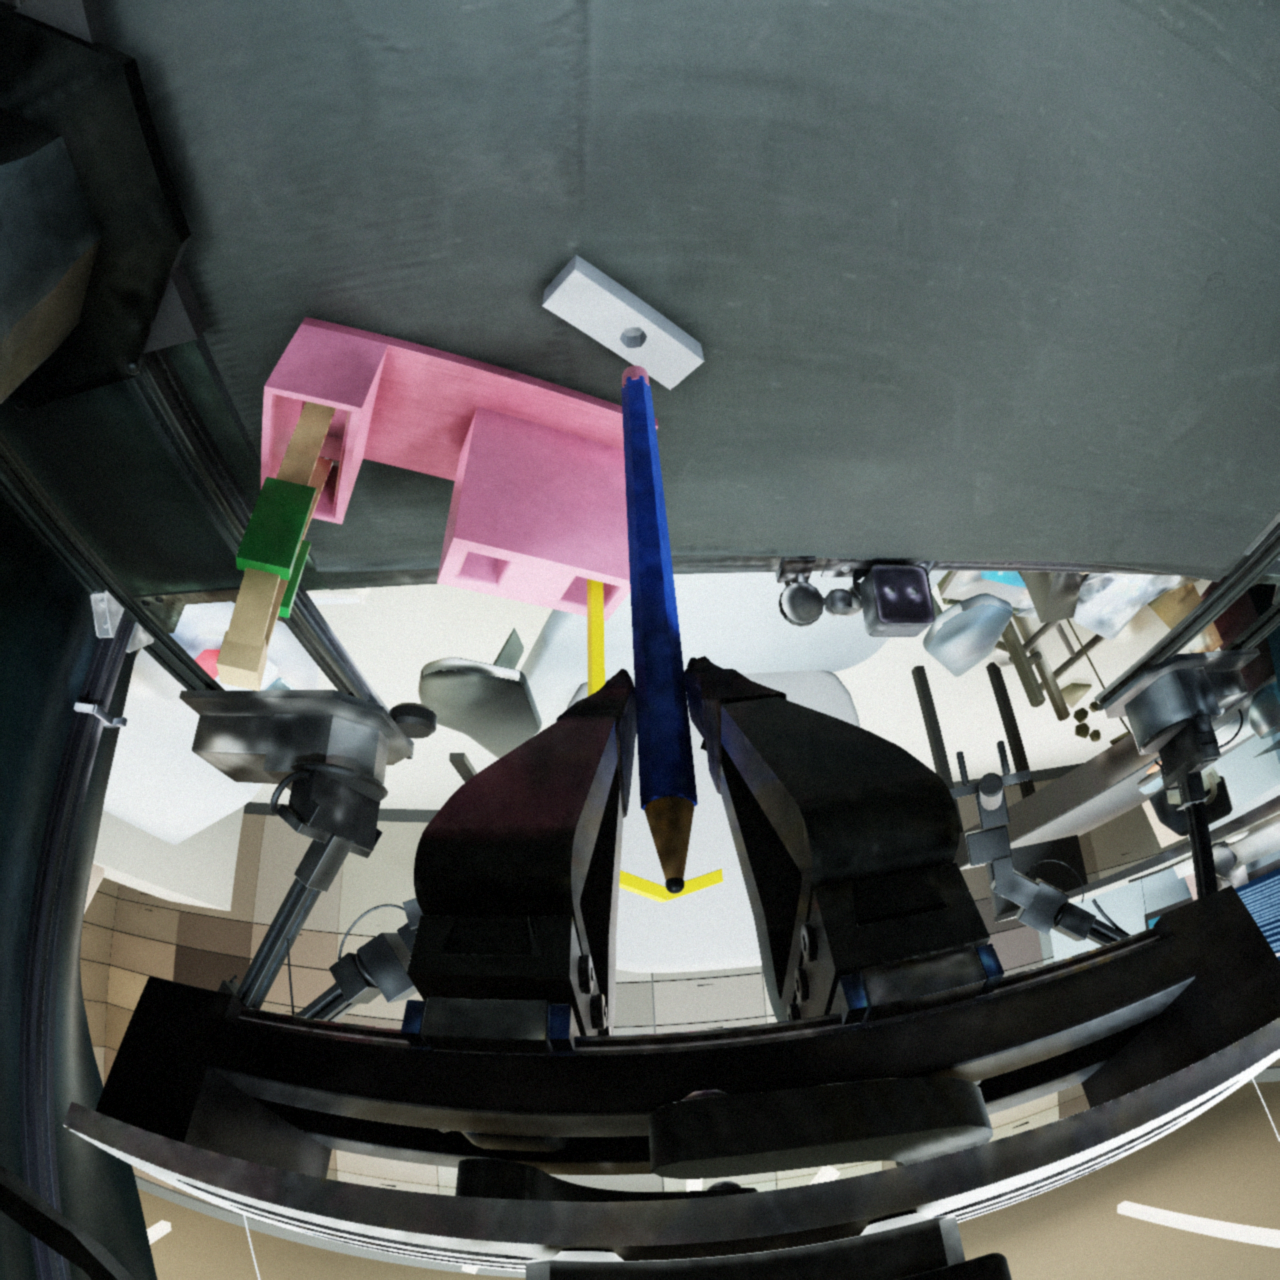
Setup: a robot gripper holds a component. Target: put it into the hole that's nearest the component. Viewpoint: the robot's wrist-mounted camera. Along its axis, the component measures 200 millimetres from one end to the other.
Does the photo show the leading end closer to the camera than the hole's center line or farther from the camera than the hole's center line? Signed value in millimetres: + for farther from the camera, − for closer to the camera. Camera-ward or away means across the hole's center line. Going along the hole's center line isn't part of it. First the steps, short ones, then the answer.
Leading end at x=635, y=376, hole at x=633, y=337
Gap along the axis ≈ 33.6 mm
Pushed straight in, it lands at x=631, y=332
Its miss has a component of 4.9 px closer to the camera
Scale that way ≈ 1.87 px/mm
Offset = 4.9 / 1.87 = 2.6 mm
Answer: -2.6

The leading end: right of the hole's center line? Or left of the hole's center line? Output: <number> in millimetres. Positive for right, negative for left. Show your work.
Leading end at x=635, y=376, hole at x=633, y=337
Gap along the axis ≈ 33.6 mm
Pushed straight in, it lands at x=631, y=332
Its miss has a component of 1.1 px left
Scale that way ≈ 2.29 px/mm
Offset = 1.1 / 2.29 = 0.5 mm
Answer: -0.5

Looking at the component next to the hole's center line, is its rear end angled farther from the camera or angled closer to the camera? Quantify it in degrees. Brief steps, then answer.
If it were straight, the component would be seen about 36° from end-on
It's seen about 26° from end-on
Its rear end leans 36 - 26 = 10° closer to the camera, so its leading end points farther from the camera
Answer: 10 deg closer

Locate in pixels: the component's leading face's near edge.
x=634, y=364

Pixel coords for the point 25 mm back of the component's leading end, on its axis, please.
x=637, y=405

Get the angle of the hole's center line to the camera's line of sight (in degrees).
32

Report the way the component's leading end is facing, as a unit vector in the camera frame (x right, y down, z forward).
[-0.04, -0.76, 0.65]

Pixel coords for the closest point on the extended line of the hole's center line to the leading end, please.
x=636, y=381
